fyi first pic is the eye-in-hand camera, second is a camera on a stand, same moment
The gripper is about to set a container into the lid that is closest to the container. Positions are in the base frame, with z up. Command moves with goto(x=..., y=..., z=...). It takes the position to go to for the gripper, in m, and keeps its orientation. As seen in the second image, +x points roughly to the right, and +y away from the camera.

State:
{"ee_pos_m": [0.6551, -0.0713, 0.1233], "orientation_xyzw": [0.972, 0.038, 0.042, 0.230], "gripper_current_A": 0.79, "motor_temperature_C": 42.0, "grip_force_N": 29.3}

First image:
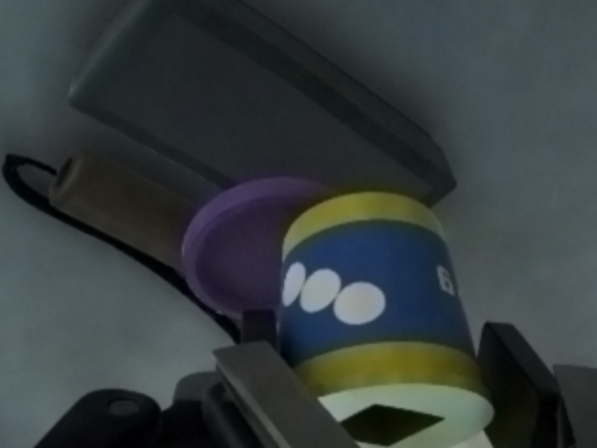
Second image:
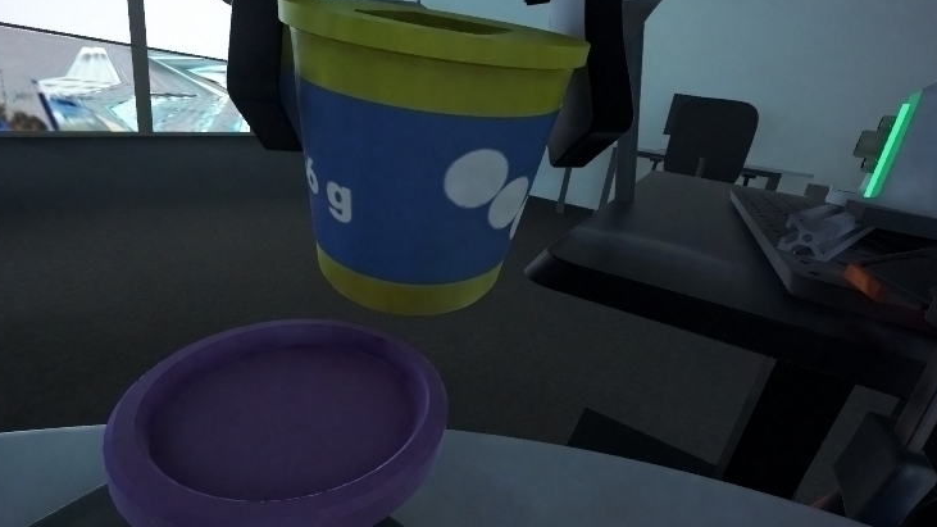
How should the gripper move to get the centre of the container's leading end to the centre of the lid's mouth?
goto(x=0.6399, y=-0.0971, z=0.1077)
